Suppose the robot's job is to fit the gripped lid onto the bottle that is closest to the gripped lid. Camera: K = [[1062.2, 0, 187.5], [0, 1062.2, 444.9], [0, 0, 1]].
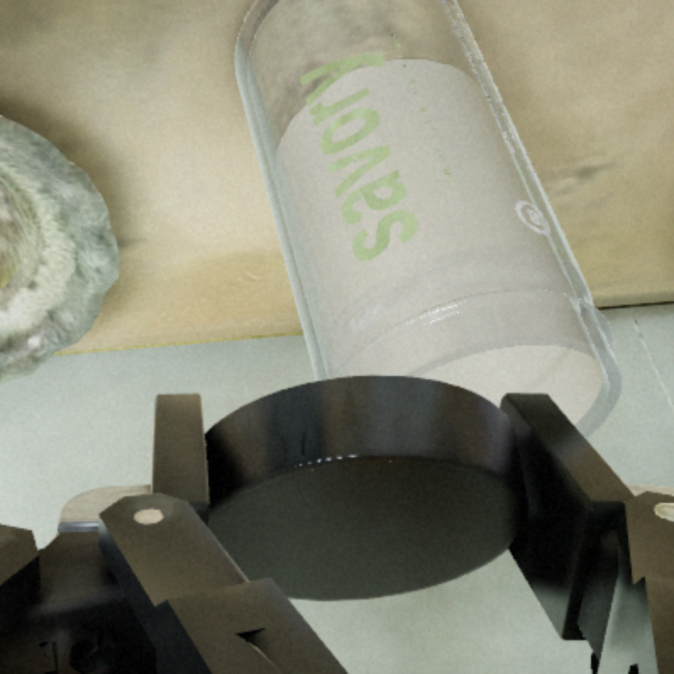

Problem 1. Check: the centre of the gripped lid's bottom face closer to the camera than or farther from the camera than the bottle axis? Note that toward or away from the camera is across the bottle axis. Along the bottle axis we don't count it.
Closer
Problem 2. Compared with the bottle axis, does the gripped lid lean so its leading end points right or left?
Right
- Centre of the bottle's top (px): (479, 425)
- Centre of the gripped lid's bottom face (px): (349, 465)
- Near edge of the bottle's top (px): (463, 348)
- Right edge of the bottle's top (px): (623, 382)
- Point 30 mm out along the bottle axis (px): (539, 593)
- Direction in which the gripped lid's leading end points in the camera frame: [-0.03, -0.86, 0.51]
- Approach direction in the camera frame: [-0.15, -0.83, 0.53]
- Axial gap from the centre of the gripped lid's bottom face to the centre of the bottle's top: 5.3 mm
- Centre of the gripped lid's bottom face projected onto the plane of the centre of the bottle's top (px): (341, 437)
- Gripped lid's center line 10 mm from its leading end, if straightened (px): (364, 521)
